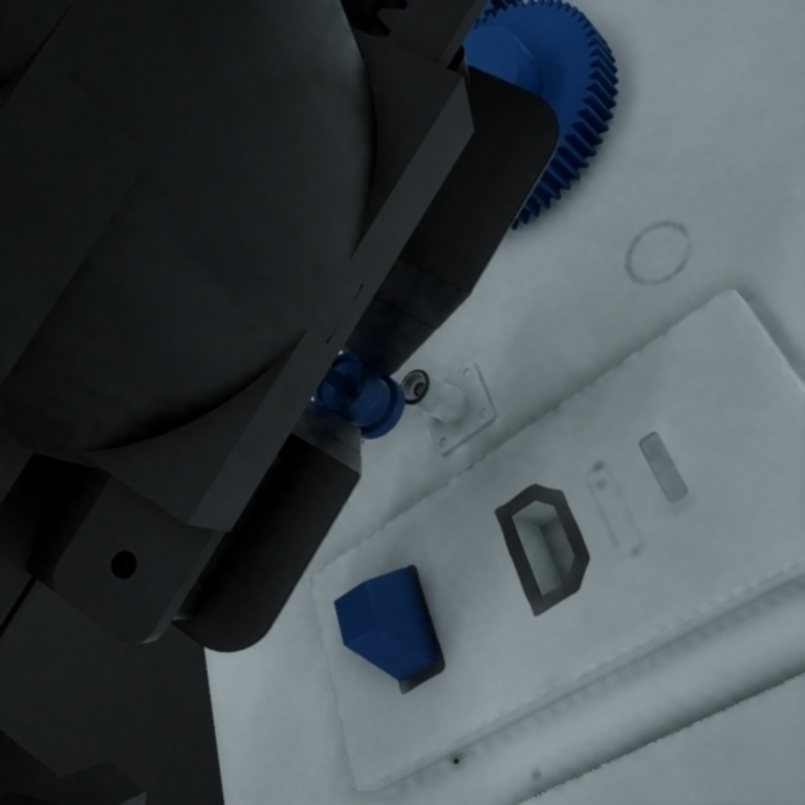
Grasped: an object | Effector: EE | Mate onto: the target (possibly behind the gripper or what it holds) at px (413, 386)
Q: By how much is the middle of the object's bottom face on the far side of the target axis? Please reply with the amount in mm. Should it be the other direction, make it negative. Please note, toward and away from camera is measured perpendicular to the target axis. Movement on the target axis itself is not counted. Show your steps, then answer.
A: Leading end at (377, 409), target at (413, 386)
Gap along the axis ≈ 5.6 mm
Pushed straight on, it lands at (394, 416)
Its miss has a component of 3.9 px further from the camera
Scale that way ≈ 3.09 px/mm
Offset = 3.9 / 3.09 = 1.3 mm
Answer: 1.3

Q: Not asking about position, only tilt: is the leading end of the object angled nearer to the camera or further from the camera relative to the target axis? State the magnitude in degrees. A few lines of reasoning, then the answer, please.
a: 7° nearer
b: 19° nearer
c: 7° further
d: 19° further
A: Leading end at (377, 409)
10 mm back along its center line: (352, 391)
If it were straight, that would be at (346, 394)
The difference has a component of 3.6 px nearer to the camera
At about 3.07 px/mm, that's 3.6 / 3.07 = 1.2 mm
Its back end leans asin(1.2 / 10) = 7° that way, so its leading end points further from the camera
Answer: c

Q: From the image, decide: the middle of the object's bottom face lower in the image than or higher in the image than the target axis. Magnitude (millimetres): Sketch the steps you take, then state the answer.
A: Leading end at (377, 409), target at (413, 386)
Gap along the axis ≈ 5.6 mm
Pushed straight on, it lands at (394, 416)
Its miss has a component of 35.5 px toward the bottom of the picture
Scale that way ≈ 4.45 px/mm
Offset = 35.5 / 4.45 = 8.0 mm
Answer: 8.0 mm lower
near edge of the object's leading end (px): (400, 421)
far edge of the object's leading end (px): (355, 397)
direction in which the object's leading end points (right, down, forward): [0.51, 0.38, 0.77]
